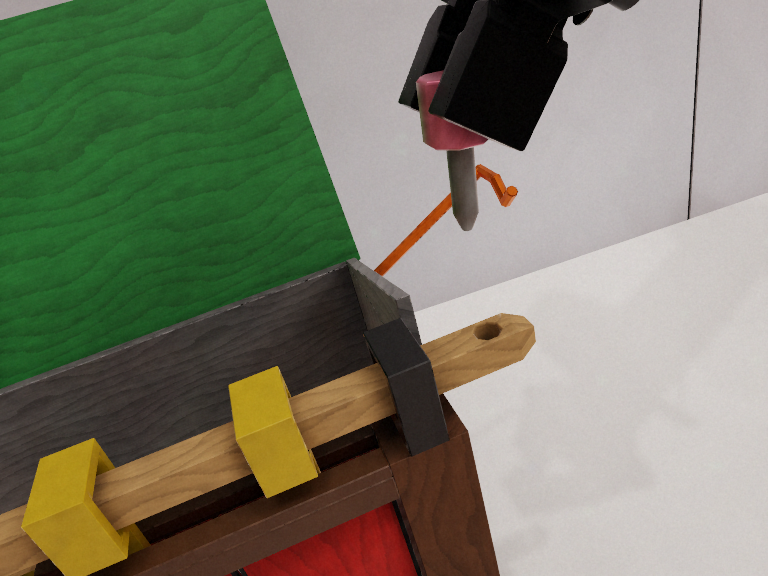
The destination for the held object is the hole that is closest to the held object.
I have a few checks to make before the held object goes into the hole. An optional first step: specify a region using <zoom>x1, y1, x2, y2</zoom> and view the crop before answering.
<zoom>280, 30, 650, 400</zoom>
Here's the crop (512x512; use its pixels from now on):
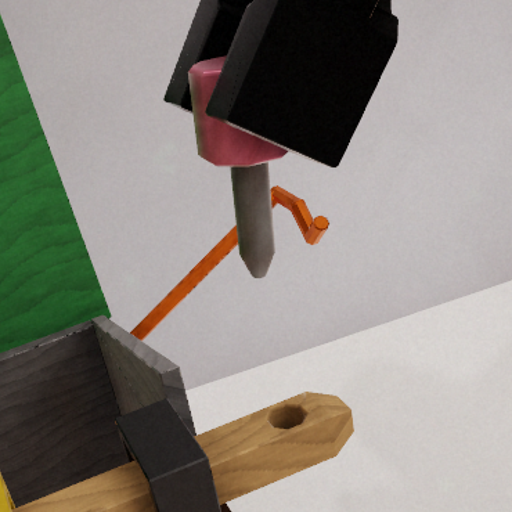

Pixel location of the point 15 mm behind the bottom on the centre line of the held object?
(250, 181)

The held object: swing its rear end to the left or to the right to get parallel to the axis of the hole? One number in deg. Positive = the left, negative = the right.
4

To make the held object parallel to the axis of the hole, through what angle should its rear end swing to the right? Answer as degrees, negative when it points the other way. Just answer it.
-4

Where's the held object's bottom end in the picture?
(259, 276)

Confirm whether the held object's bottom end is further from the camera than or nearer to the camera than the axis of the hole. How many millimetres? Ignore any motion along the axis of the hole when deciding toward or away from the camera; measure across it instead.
0.5 mm further

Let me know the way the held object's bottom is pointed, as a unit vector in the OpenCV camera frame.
[0.15, 0.87, 0.48]

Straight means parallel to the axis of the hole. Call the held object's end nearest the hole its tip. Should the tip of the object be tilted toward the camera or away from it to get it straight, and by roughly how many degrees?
Away from the camera, 4°

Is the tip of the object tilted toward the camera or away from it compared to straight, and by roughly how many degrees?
Toward the camera, 4°

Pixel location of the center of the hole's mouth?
(286, 416)

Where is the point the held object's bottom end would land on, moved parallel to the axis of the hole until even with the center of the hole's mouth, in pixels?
(283, 414)

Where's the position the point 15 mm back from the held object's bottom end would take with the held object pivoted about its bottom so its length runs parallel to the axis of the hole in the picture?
(243, 184)
